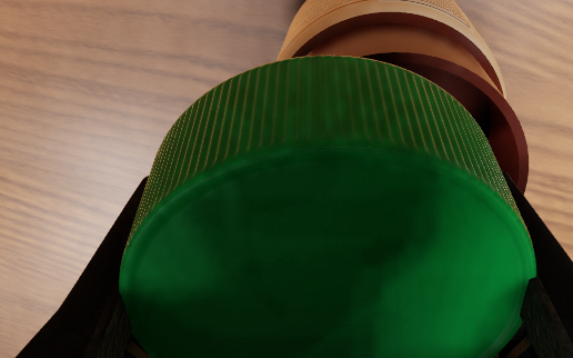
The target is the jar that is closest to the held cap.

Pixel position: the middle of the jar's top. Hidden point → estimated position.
(390, 181)

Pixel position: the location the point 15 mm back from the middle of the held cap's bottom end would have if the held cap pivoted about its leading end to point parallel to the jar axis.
(320, 260)

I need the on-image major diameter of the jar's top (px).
269

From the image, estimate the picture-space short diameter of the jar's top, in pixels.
228

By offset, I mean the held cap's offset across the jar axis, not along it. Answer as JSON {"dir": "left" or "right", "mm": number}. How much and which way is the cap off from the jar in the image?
{"dir": "left", "mm": 13.8}

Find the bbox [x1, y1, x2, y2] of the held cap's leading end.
[150, 54, 494, 315]

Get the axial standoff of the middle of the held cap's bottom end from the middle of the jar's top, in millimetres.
11.9

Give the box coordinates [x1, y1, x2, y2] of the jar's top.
[258, 52, 527, 282]

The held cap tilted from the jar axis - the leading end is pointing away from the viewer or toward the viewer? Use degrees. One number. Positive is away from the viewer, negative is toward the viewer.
-7

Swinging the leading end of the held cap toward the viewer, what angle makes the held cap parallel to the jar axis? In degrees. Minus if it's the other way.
-7

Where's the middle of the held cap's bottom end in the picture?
(324, 209)

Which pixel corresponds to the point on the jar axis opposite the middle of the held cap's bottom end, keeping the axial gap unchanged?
(394, 213)

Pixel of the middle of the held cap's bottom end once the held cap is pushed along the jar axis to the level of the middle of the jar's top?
(327, 178)

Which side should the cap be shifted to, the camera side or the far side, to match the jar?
The far side, 1.1 mm.

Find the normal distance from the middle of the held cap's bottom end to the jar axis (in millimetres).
13.9
